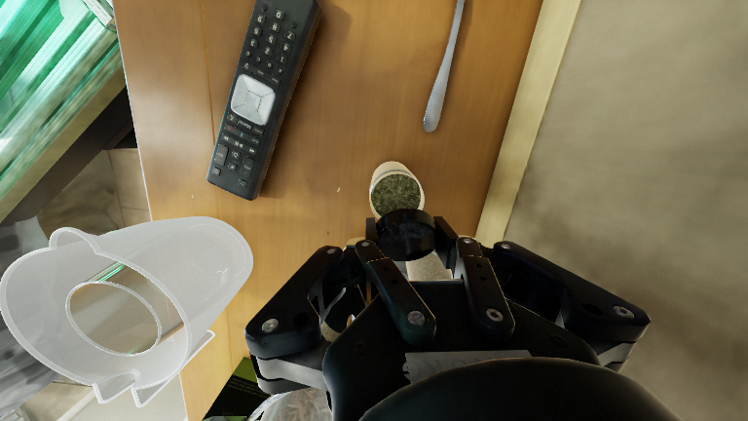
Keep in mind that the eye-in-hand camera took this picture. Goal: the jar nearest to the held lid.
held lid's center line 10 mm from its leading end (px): [406, 241]
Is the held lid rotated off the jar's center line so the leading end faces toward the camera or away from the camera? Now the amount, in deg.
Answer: toward, 26.8°
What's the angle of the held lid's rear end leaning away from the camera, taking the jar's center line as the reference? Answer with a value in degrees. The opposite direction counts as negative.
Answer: +26.8
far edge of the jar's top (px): [402, 220]
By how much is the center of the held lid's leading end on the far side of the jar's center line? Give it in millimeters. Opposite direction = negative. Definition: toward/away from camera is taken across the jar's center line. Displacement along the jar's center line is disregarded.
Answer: +22
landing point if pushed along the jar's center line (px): [402, 224]
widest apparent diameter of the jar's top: 49 px
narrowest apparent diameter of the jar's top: 47 px
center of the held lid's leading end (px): [404, 230]
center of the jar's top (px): [396, 198]
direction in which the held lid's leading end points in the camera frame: [-0.02, -0.70, 0.72]
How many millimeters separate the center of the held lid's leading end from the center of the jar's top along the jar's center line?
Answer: Unclear from nearly end-on: about 1 to 19 mm. A side view would help.
